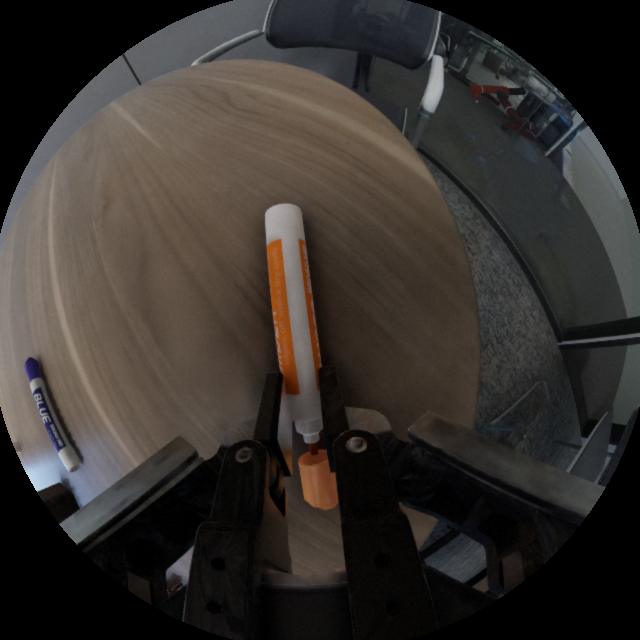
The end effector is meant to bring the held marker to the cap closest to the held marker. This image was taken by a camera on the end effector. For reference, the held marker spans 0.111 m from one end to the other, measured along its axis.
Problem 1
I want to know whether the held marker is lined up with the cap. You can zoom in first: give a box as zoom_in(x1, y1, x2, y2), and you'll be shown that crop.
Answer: zoom_in(260, 380, 360, 480)
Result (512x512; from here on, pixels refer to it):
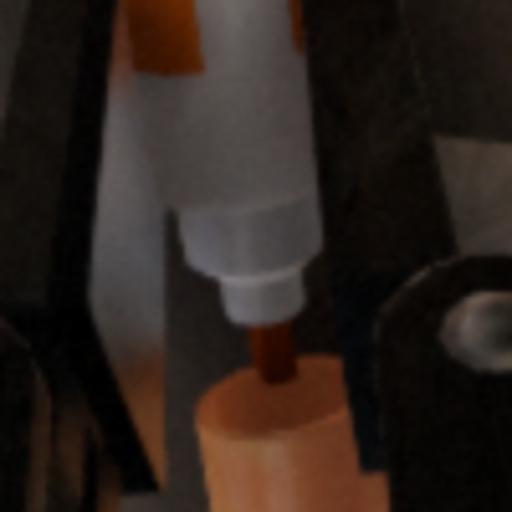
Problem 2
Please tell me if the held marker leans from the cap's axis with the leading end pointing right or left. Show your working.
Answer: Leading end at (276, 375)
30 mm back along its center line: (226, 60)
If it were straight, that would be at (203, 59)
The difference has a component of 22.1 px right
At about 12.03 px/mm, that's 22.1 / 12.03 = 1.8 mm
Its tail end leans asin(1.8 / 30) = 3° that way, so its leading end points left
So: left
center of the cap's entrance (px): (284, 395)
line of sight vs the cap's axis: 64°
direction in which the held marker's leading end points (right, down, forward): [0.13, 0.99, -0.07]
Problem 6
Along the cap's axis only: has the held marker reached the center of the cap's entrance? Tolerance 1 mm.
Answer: yes
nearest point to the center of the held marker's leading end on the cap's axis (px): (282, 388)
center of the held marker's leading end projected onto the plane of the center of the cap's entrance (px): (278, 381)
